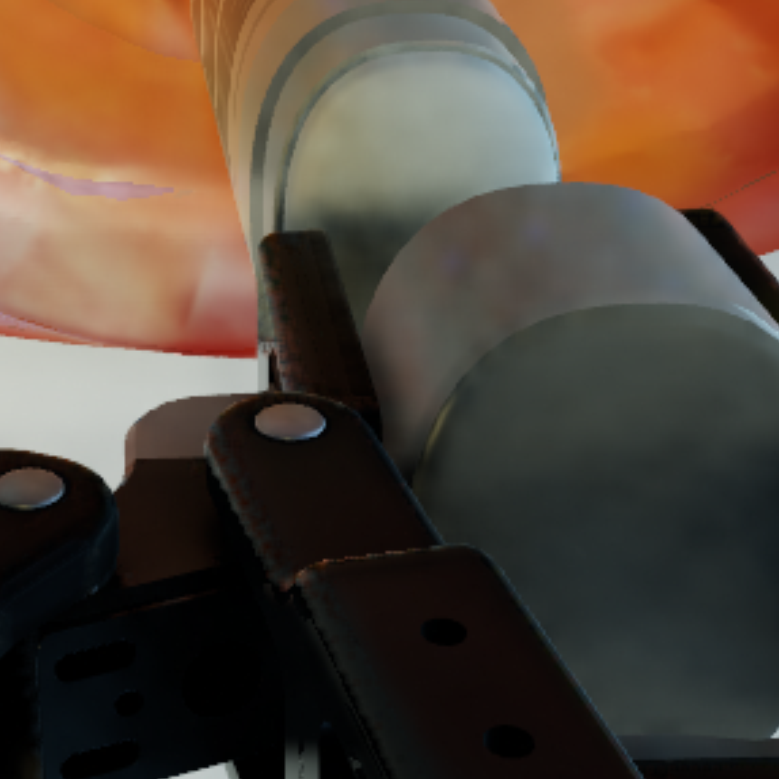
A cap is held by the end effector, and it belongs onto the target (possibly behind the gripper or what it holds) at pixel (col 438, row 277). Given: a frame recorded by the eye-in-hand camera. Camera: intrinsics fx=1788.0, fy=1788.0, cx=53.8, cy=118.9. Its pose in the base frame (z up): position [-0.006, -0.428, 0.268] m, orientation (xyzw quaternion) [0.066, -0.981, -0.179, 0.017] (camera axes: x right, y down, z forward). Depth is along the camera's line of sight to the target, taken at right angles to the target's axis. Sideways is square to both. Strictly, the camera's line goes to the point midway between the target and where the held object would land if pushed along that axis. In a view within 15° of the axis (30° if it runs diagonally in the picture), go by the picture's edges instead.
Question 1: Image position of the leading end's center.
[541, 428]

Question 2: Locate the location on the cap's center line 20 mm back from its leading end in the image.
[614, 569]

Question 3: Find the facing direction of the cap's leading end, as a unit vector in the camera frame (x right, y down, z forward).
[0.00, -0.34, 0.94]

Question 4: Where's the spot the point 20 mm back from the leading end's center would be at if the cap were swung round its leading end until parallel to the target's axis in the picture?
[615, 572]

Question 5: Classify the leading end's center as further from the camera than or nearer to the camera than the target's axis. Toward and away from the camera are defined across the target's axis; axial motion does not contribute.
Further

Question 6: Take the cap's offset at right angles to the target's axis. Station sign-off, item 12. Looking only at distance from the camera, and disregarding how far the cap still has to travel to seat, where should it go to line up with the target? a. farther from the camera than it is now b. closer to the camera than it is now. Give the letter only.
b

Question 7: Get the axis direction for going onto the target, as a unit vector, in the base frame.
[0.00, 0.00, -1.00]

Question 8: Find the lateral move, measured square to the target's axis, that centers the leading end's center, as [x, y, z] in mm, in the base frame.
[3.5, -1.2, 0.0]

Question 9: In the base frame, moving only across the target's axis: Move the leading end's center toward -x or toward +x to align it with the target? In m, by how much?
+x, 0.0035 m

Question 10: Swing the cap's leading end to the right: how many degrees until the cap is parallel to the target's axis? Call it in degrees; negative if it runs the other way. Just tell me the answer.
0

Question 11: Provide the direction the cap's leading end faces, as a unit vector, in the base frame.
[-0.01, 0.01, -1.00]
